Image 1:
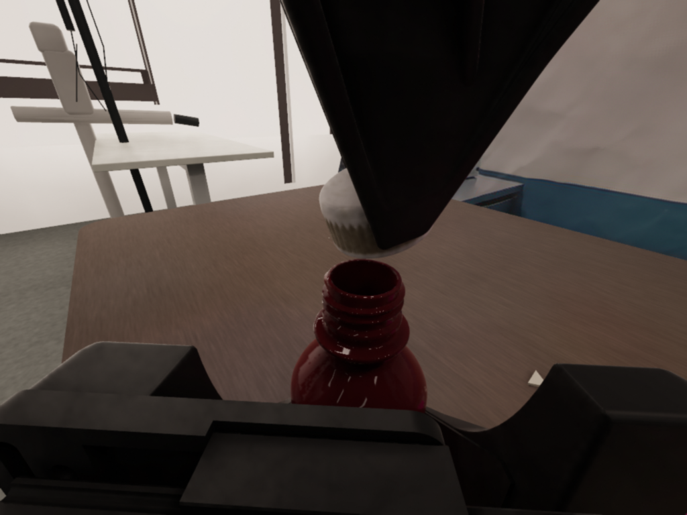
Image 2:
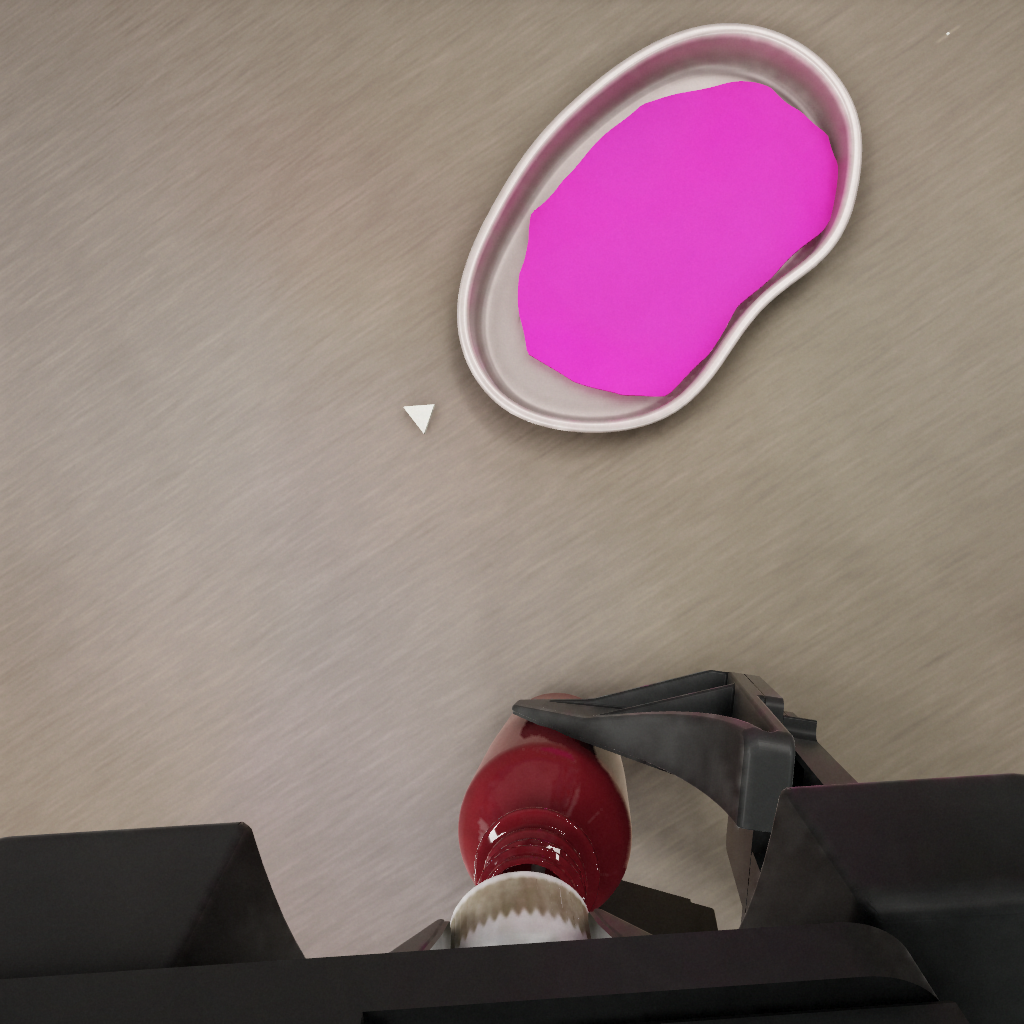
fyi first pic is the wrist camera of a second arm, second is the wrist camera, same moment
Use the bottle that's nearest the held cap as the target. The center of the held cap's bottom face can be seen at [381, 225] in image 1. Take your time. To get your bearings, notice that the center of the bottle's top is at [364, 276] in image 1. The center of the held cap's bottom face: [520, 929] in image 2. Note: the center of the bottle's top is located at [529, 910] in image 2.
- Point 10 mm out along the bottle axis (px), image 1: [365, 247]
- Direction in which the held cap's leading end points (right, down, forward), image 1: [0.30, 0.74, 0.60]
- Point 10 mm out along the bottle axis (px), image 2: [524, 933]
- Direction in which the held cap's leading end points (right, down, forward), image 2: [-0.06, -0.25, 0.97]
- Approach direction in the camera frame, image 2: [0.12, 0.08, 0.99]
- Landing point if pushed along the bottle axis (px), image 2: [527, 891]
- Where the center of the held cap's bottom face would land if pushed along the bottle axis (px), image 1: [377, 275]
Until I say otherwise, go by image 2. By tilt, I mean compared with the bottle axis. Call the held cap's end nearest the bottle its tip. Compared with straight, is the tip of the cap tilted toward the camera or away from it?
The tip is tilted 17.1° toward the camera.
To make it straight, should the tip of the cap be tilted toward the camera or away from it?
The tip should be tilted 17.1° away from the camera.
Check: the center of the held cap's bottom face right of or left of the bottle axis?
Left
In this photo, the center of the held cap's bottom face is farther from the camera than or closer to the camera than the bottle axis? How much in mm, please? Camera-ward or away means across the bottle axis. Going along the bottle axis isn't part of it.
4.3 mm closer
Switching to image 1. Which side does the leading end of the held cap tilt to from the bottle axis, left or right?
Right
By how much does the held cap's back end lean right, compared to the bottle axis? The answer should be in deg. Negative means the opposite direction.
-16.7
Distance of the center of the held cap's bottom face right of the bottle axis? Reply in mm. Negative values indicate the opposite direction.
+4.3
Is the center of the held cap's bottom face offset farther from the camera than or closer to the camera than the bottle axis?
Farther
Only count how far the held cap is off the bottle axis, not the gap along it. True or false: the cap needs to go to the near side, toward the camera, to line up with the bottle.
True
